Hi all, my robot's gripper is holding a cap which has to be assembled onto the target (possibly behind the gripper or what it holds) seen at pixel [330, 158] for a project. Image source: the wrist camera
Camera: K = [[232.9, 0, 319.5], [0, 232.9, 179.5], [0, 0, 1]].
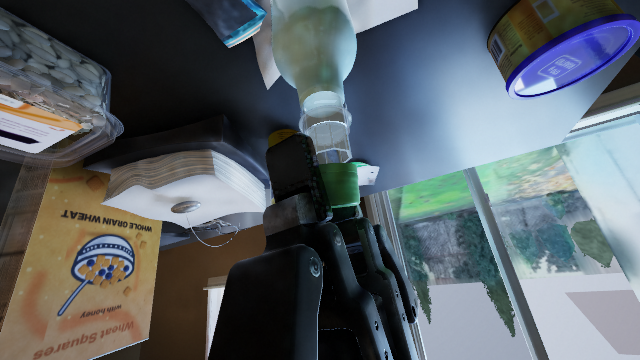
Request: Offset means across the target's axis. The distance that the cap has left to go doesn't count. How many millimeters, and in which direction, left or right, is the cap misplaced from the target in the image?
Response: 1.7 mm, left

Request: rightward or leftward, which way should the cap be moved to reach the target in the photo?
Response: rightward

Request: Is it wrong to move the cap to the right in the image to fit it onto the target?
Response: No

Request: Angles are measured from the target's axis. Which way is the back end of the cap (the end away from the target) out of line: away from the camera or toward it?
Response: Away from the camera

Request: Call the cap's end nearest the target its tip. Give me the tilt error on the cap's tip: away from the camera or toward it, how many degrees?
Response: Toward the camera, 12°

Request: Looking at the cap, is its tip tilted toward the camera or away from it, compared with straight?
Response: toward

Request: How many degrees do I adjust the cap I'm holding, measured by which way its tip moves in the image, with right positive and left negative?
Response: -2°
